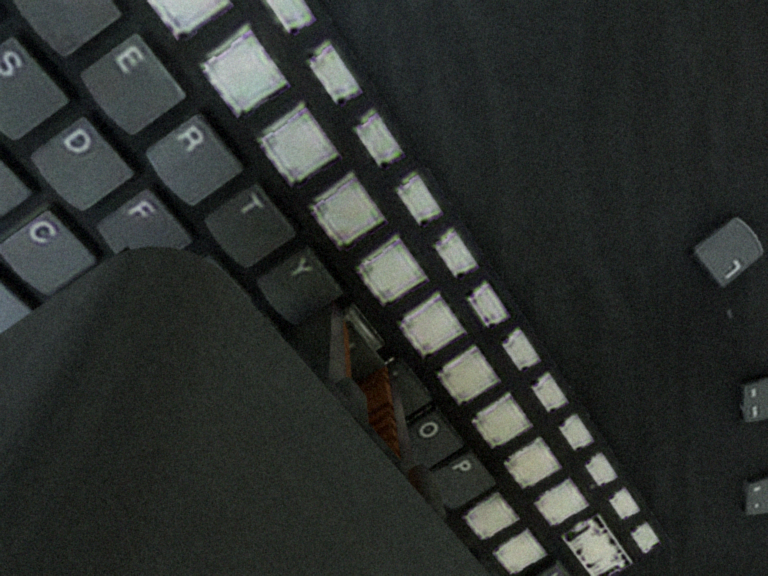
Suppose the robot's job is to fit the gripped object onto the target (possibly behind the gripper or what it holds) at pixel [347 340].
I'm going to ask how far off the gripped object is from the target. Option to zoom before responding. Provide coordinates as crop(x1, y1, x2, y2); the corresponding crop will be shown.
crop(240, 260, 400, 420)
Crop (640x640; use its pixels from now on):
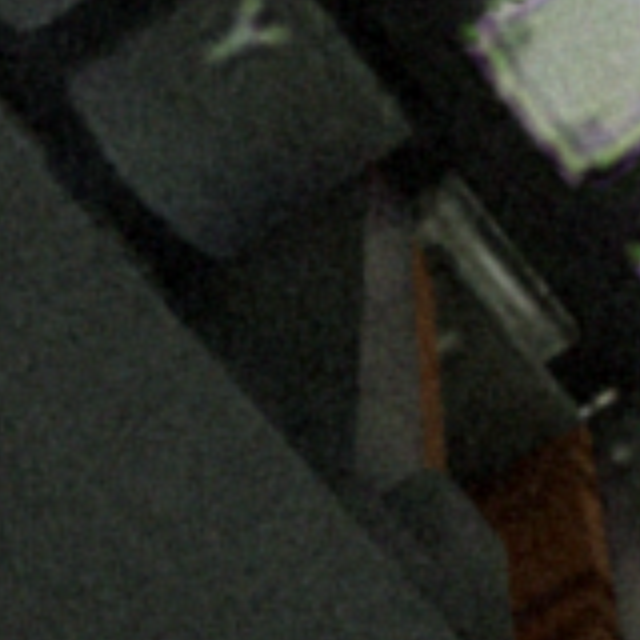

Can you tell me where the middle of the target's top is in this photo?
(430, 321)

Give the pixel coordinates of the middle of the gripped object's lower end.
(409, 393)

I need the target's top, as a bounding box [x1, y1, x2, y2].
[275, 181, 582, 455]

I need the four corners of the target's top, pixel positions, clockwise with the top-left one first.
(275, 304), (458, 181), (582, 337), (404, 455)

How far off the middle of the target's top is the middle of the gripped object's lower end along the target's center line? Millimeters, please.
2.6 mm

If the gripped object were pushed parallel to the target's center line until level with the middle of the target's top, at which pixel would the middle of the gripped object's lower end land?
(403, 371)

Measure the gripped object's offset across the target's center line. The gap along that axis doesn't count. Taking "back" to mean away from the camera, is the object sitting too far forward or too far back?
too far back

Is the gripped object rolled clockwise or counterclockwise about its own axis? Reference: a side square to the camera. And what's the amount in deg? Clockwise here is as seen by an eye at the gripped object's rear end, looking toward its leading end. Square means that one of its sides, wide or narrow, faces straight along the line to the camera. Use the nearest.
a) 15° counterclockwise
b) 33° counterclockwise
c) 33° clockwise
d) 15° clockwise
b

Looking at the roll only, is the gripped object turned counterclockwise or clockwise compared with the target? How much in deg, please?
Counterclockwise, 1°

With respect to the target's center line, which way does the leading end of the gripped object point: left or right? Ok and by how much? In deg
Right, 7°
